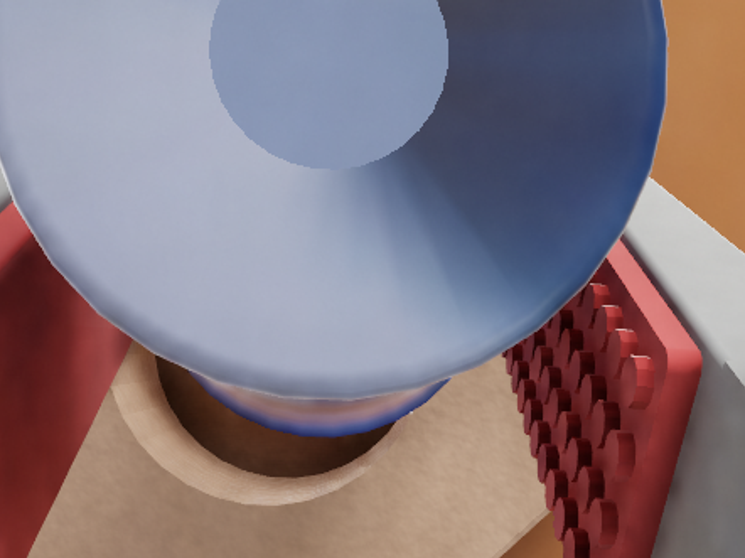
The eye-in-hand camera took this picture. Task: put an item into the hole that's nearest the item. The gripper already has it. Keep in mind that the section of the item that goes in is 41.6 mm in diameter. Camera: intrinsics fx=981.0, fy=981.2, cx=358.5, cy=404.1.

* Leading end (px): (323, 268)
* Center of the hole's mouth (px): (265, 344)
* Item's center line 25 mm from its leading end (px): (324, 229)
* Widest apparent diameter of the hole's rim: 326 px
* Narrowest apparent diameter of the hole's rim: 320 px
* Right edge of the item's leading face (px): (491, 269)
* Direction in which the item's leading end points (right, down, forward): [-0.04, 0.01, 1.00]
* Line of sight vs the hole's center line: 7.1°
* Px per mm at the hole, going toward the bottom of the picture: 7.0
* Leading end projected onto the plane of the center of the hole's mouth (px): (331, 278)
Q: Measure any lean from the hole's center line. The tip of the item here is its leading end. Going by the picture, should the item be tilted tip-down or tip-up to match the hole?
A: tip-up
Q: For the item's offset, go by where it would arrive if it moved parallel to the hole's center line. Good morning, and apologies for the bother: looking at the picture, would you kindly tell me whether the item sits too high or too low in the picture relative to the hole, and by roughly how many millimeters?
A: Too high, by 9 mm
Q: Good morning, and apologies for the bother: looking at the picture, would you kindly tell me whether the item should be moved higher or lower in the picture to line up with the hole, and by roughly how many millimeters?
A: Lower, by 9 mm
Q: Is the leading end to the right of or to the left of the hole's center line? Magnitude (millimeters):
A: 9 mm right
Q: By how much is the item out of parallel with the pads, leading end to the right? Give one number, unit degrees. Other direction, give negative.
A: -0.1
